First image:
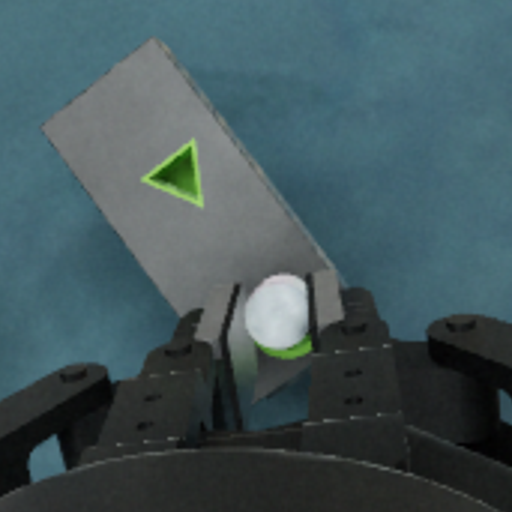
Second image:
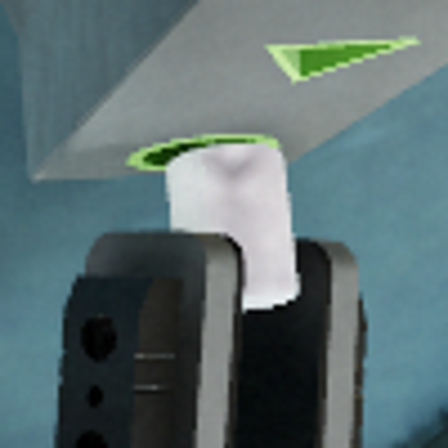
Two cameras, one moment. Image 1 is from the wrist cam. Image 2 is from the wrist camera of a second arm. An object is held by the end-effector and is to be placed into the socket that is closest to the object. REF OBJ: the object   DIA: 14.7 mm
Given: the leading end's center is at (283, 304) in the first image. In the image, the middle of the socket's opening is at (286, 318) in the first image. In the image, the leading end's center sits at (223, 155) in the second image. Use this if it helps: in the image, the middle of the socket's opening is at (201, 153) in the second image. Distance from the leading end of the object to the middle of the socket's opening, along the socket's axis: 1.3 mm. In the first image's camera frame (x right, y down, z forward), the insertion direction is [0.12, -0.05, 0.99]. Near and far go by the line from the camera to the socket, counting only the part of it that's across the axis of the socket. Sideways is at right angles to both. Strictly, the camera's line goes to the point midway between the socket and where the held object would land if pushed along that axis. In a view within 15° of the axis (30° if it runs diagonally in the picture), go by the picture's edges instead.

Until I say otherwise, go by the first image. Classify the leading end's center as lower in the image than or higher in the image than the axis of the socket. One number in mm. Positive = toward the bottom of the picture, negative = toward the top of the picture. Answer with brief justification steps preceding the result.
Leading end at (283, 304), socket at (286, 318)
Gap along the axis ≈ 1.3 mm
Pushed straight in, it lands at (284, 303)
Its miss has a component of 15.0 px toward the top of the picture
Scale that way ≈ 4.08 px/mm
Offset = 15.0 / 4.08 = 3.7 mm
Answer: -3.7
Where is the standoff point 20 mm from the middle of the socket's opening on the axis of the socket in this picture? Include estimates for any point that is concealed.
(281, 333)
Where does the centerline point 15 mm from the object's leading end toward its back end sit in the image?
(279, 312)
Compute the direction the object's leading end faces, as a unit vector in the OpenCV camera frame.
[0.13, -0.03, 0.99]
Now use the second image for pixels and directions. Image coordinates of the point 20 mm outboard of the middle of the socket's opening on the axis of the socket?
(214, 291)
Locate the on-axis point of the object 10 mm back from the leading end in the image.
(230, 224)
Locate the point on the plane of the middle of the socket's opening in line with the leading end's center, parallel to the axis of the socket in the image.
(222, 147)
